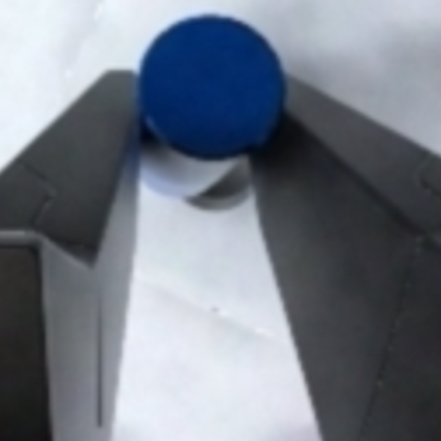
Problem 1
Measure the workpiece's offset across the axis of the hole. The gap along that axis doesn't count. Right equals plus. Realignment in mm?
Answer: 6 mm

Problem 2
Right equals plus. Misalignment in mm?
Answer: -6 mm

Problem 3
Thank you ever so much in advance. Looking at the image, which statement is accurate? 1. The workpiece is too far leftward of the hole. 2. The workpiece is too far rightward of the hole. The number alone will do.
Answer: 1

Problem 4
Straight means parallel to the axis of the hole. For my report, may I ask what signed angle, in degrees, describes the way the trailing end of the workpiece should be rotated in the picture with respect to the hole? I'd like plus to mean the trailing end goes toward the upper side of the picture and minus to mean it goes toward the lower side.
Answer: -14°

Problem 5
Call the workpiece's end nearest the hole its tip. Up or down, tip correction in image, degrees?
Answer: Up 14°

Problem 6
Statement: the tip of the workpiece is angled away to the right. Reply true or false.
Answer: false

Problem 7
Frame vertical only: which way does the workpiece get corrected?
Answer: Toward the bottom
